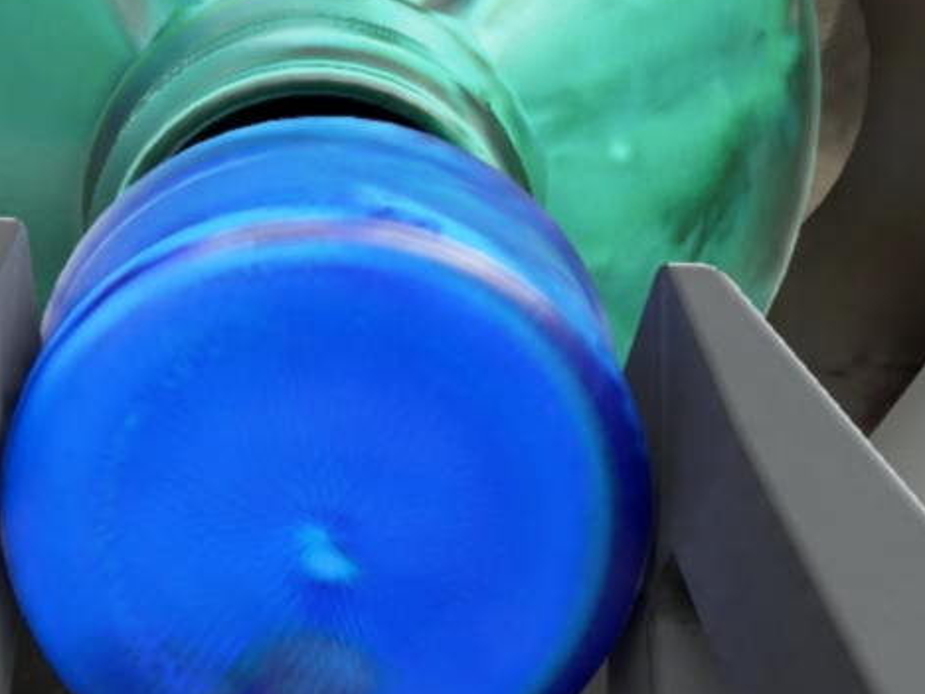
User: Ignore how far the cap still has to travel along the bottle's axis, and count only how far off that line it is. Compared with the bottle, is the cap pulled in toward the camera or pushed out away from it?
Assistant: Pushed out
